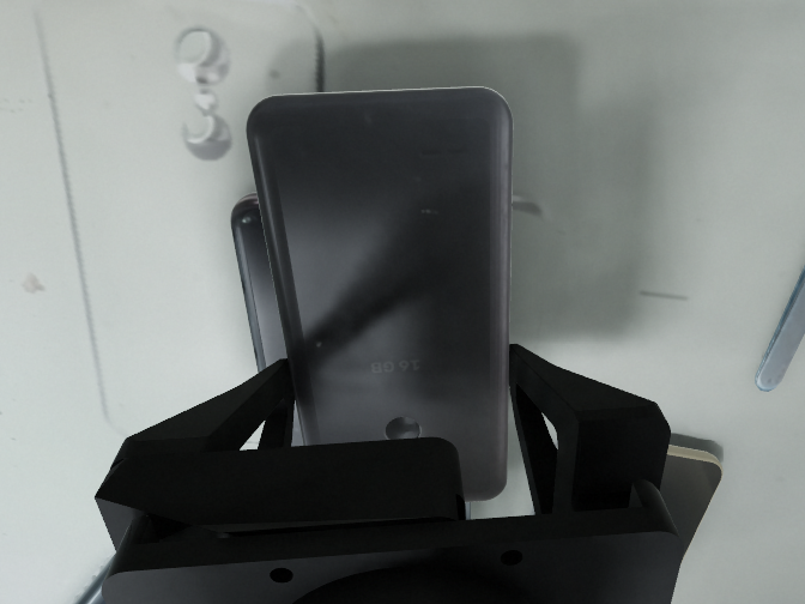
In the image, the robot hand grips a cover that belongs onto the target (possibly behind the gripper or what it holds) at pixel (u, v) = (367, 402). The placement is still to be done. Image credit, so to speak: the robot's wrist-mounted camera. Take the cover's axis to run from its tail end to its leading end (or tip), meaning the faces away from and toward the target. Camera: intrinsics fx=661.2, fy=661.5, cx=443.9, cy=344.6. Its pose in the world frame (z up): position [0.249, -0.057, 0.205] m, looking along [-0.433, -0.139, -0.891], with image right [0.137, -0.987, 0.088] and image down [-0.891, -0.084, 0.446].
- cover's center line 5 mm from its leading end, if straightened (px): (398, 338)
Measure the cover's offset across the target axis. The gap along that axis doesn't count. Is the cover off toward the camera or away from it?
toward
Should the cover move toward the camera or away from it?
away
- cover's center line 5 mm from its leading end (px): (397, 339)
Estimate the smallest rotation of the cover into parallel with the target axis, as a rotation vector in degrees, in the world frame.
[1, 4, 0]
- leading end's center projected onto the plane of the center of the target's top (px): (397, 323)
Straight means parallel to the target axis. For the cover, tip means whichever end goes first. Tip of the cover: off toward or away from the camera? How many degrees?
Toward, 4°
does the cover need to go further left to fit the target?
yes
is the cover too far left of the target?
no
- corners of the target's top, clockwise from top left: (225, 200), (463, 187), (471, 550), (293, 566)
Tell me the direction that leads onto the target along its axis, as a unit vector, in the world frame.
[0.00, 0.00, -1.00]
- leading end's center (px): (397, 331)
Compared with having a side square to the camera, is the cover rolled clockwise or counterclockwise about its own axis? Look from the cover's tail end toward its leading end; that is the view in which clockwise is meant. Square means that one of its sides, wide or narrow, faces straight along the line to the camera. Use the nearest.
counterclockwise
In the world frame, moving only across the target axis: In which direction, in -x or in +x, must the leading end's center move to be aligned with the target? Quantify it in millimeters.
30.8 mm -x
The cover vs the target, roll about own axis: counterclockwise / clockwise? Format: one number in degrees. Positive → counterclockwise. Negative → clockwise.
0
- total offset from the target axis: 31.6 mm
